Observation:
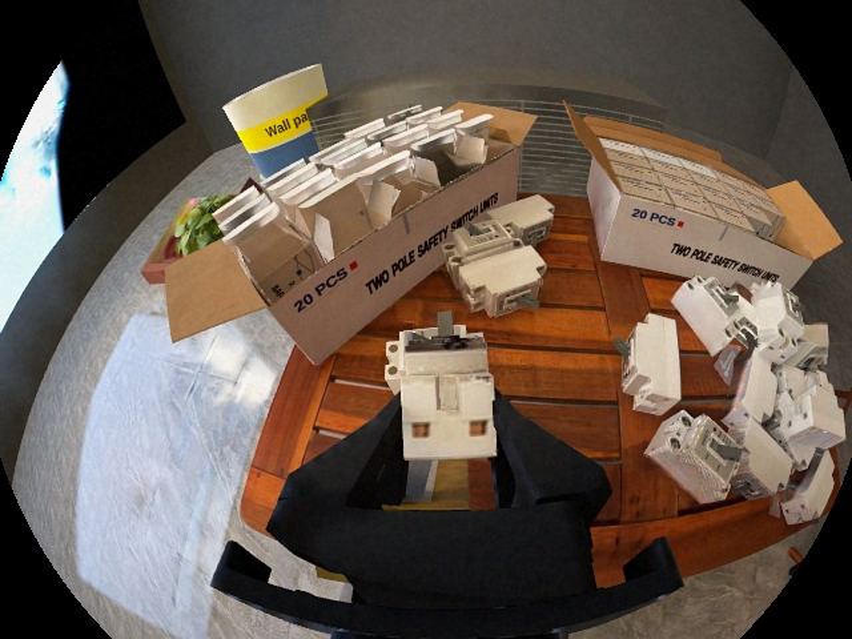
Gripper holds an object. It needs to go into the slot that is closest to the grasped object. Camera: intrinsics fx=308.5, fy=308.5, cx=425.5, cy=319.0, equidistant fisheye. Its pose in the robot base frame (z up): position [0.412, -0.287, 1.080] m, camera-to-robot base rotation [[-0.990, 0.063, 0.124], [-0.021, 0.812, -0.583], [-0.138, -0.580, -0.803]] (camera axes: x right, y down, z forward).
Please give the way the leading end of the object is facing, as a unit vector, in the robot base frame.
[-0.01, 0.87, -0.49]
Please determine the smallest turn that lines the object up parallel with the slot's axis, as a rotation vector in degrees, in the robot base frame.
[5, 0, 0]
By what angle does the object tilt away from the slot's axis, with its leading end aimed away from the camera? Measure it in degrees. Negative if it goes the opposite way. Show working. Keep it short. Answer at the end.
If it were straight, the object would be seen about 80° from end-on
It's seen about 75° from end-on
Its rear end leans 80 - 75 = 5° nearer to the camera, so its leading end points further from the camera
Final answer: 5
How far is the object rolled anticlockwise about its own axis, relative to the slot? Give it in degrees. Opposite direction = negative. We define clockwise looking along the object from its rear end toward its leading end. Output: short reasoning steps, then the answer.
Across its leading end, its midline runs from (416, 435) to (486, 431)
Matched to the slot, that would run from (416, 435) to (486, 432)
So it's rolled about 1° anticlockwise
Final answer: 1
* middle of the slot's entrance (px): (399, 468)
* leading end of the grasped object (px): (451, 434)
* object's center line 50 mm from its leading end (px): (446, 336)
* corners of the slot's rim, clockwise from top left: (340, 490), (384, 452), (437, 452), (423, 495)
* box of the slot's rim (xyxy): [340, 452, 437, 495]
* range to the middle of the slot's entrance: 17.6 cm
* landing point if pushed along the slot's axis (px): (452, 472)
